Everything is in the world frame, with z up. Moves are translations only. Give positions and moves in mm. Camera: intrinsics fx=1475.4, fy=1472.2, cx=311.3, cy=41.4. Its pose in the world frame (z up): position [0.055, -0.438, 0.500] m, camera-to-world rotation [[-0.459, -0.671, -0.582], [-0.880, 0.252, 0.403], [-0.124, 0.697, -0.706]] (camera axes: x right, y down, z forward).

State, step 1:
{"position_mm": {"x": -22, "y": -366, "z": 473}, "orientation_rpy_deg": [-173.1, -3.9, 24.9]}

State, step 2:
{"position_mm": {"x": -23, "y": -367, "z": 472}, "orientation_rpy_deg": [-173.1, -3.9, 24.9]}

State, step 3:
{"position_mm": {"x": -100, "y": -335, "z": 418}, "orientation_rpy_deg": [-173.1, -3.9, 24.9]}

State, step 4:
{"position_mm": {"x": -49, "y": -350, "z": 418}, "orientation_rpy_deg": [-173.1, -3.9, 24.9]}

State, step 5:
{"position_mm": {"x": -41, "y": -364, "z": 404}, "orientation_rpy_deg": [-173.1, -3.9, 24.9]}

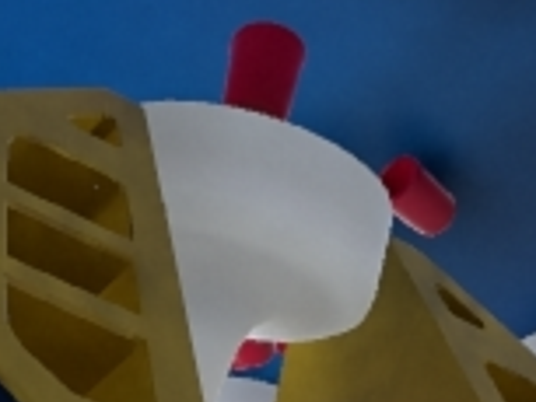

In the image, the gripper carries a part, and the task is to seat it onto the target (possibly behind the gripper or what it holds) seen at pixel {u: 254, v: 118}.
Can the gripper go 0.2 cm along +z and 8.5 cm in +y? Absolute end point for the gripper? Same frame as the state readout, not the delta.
{"x": -41, "y": -279, "z": 406}
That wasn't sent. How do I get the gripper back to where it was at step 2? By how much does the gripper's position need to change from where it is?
{"x": 18, "y": -3, "z": 68}
